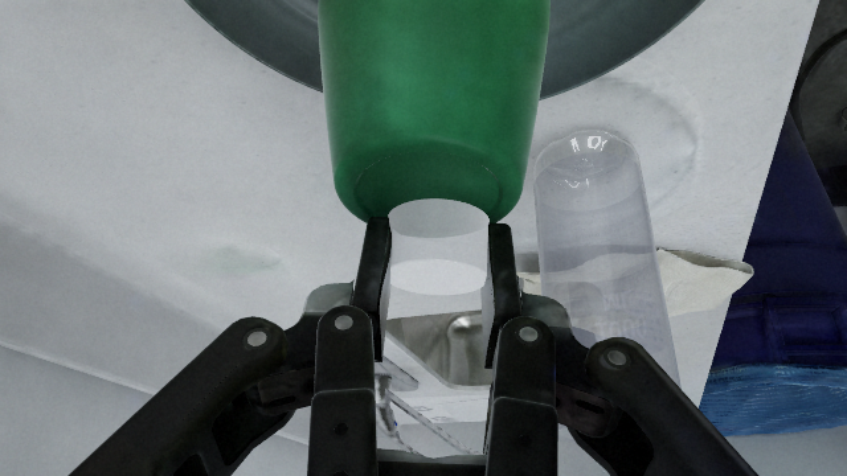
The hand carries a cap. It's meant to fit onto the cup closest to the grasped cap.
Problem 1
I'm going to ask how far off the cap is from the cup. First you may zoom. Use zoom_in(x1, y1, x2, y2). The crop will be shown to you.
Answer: zoom_in(270, 50, 610, 390)
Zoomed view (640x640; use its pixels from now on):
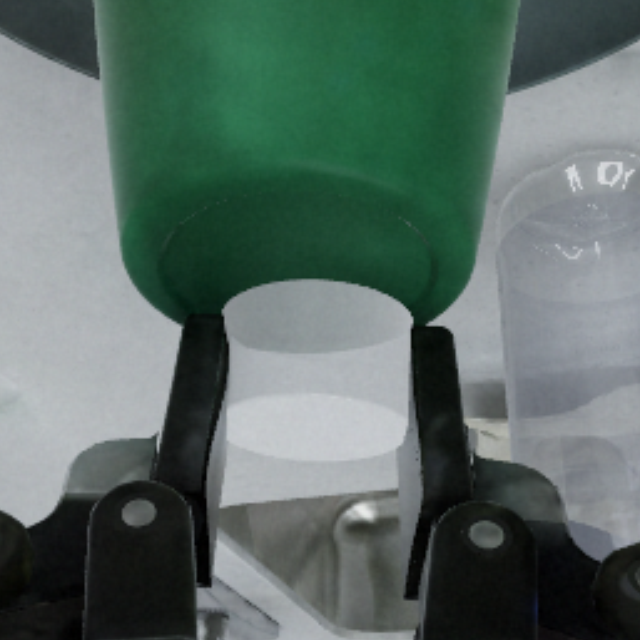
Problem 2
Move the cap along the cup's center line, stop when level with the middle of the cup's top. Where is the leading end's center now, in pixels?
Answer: x=317, y=314
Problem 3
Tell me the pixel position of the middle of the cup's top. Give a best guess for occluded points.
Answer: x=297, y=270
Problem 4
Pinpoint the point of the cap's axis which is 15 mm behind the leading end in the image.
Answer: x=312, y=414
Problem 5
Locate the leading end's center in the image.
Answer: x=317, y=323
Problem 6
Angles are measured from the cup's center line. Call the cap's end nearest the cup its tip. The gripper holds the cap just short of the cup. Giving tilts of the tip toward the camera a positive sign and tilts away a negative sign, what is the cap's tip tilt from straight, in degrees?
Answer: +5°
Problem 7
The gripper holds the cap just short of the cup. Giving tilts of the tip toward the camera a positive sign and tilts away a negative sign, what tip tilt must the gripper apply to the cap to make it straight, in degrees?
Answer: -5°
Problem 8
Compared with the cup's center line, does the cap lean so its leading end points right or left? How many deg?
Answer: Right, 1 deg
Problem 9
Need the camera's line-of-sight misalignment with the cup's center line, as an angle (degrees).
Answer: 57 deg
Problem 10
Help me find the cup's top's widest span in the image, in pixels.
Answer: 358 px
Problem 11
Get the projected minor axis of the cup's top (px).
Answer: 195 px
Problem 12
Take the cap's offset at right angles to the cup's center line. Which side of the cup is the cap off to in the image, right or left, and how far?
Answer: Right, 3.1 mm
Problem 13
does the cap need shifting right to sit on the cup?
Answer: no
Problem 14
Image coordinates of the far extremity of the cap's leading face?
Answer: x=315, y=360
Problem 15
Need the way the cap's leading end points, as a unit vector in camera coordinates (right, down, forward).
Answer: [0.05, -0.92, 0.39]
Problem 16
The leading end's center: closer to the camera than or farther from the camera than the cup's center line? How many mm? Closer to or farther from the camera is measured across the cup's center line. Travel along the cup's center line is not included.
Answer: Farther, 12.3 mm
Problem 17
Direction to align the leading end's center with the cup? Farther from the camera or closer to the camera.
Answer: Closer
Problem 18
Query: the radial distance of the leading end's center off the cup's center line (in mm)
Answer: 12.7 mm
